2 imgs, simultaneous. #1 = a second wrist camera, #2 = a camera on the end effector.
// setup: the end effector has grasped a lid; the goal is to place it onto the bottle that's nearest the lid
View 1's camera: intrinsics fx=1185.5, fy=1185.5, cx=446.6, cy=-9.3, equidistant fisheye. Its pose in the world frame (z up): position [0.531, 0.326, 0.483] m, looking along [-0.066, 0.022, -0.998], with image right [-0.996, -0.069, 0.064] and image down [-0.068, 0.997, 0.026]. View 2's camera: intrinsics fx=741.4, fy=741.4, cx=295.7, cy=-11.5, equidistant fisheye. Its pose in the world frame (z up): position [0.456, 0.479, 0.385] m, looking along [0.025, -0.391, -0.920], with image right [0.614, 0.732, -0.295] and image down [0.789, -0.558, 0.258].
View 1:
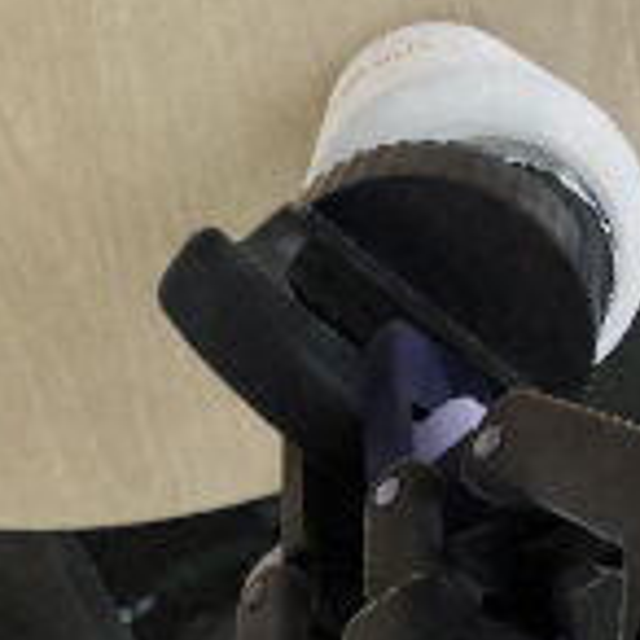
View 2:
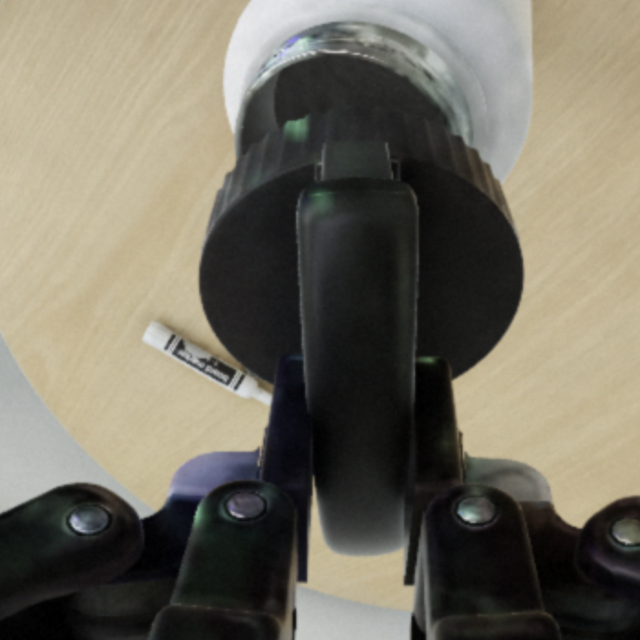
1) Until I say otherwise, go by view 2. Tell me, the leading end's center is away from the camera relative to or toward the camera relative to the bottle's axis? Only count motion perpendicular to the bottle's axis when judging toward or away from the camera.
away
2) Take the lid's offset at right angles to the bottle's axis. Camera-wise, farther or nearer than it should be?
Farther
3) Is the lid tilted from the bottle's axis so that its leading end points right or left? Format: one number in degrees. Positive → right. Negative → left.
-12.6
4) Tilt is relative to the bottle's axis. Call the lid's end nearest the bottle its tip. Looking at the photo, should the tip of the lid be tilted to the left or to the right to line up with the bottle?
To the right.
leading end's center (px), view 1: (431, 294)
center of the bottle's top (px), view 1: (491, 282)
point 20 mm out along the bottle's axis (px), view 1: (501, 307)
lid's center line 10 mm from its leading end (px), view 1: (426, 315)
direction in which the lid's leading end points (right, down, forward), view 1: [0.10, -0.19, 0.98]
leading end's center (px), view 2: (359, 239)
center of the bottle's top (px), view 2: (342, 159)
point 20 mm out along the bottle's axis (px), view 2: (320, 200)
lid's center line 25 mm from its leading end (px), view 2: (360, 309)
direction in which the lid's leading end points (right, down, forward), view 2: [0.07, -0.27, 0.96]
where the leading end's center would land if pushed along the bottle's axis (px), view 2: (374, 204)
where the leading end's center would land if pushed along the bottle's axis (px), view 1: (427, 274)
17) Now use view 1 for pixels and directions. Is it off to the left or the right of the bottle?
left
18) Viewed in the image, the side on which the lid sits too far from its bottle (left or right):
Left
